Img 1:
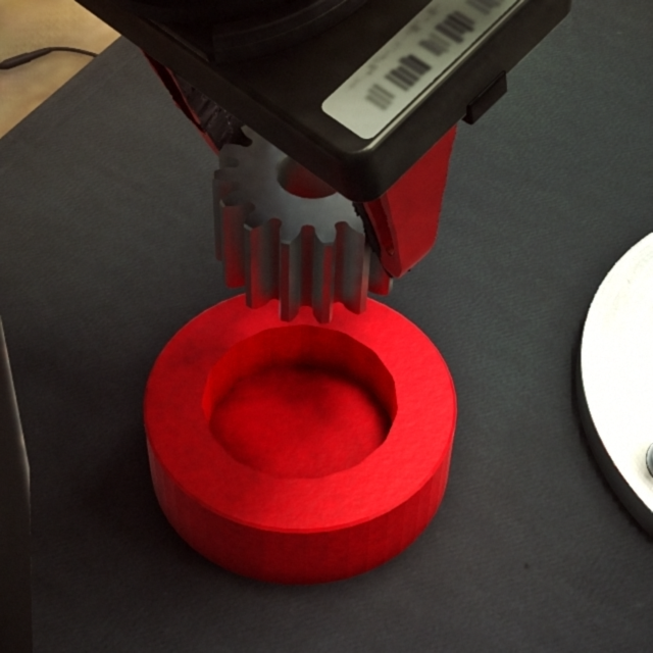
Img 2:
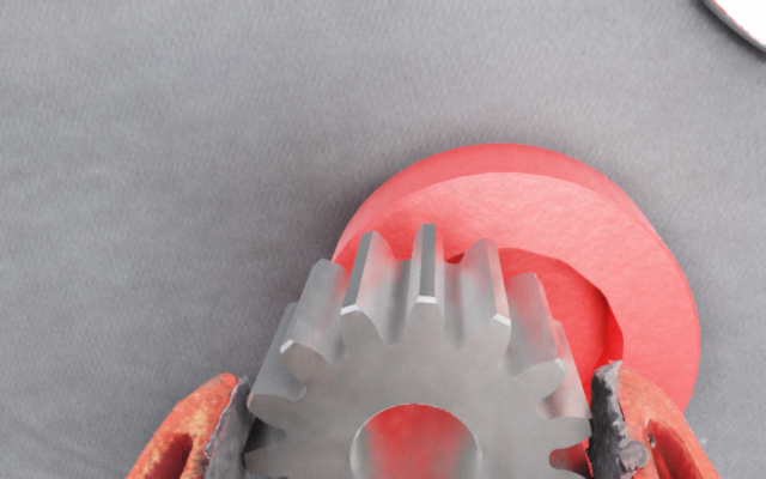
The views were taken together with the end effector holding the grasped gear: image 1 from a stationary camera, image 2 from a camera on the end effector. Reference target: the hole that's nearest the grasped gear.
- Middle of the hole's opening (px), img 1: [300, 398]
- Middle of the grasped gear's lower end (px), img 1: [309, 254]
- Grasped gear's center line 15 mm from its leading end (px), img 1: [310, 207]
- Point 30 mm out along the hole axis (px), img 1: [300, 312]
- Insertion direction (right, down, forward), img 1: [-0.02, 0.66, 0.75]
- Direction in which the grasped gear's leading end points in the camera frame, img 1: [-0.03, 0.65, 0.76]
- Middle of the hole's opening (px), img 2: [500, 360]
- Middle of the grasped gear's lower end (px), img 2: [420, 356]
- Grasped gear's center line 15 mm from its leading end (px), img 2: [418, 412]
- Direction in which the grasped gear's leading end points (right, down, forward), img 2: [0.07, -0.35, 0.94]
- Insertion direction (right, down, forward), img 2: [0.09, -0.35, 0.93]
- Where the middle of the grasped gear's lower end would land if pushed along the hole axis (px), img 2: [426, 284]
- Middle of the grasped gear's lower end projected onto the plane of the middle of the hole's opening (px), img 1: [308, 331]
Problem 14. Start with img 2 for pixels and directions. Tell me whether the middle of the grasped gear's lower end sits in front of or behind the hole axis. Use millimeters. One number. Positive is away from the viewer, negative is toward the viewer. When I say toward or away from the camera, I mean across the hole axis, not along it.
-16
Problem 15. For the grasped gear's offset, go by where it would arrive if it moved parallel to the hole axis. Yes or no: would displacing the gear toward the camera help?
No
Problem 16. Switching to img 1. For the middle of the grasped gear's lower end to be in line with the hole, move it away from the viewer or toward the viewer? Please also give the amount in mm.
20 mm toward
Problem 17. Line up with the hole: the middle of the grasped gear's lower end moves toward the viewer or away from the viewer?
Toward
